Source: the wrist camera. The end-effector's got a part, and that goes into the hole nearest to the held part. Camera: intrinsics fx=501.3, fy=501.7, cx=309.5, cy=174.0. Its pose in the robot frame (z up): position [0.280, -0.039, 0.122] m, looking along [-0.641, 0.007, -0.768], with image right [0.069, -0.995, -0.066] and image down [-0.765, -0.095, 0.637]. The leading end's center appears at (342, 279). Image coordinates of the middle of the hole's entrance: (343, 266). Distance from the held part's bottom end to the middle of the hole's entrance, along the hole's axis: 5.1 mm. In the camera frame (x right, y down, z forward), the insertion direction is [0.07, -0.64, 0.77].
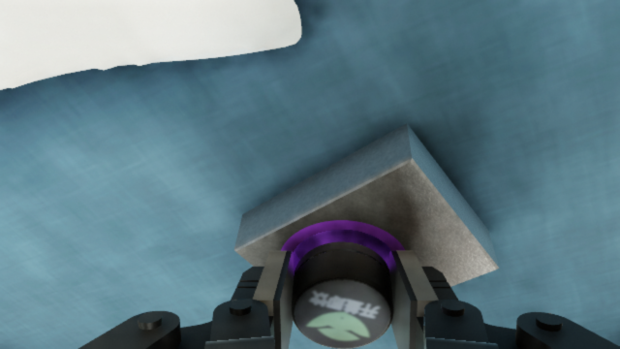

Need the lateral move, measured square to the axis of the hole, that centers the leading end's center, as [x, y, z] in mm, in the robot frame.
[0.0, -0.2, 0.0]
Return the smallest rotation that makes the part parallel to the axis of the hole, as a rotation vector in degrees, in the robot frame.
[0, -9, 0]
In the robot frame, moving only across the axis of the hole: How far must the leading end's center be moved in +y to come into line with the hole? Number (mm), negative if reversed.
0
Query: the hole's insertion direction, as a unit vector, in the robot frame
[0.00, 0.00, -1.00]
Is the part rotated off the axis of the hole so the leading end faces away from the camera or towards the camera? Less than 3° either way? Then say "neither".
away
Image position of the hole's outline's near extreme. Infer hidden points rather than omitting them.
(343, 229)
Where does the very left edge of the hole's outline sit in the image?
(290, 264)
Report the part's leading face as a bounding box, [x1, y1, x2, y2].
[294, 241, 390, 313]
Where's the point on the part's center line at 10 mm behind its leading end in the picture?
(342, 302)
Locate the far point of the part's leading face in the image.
(341, 313)
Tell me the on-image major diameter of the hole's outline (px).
106
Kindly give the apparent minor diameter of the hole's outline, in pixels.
69
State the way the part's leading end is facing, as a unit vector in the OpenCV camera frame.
[0.06, -0.52, 0.86]
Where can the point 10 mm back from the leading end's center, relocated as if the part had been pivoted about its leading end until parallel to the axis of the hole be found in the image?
(341, 306)
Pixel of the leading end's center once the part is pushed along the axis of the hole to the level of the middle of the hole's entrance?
(342, 266)
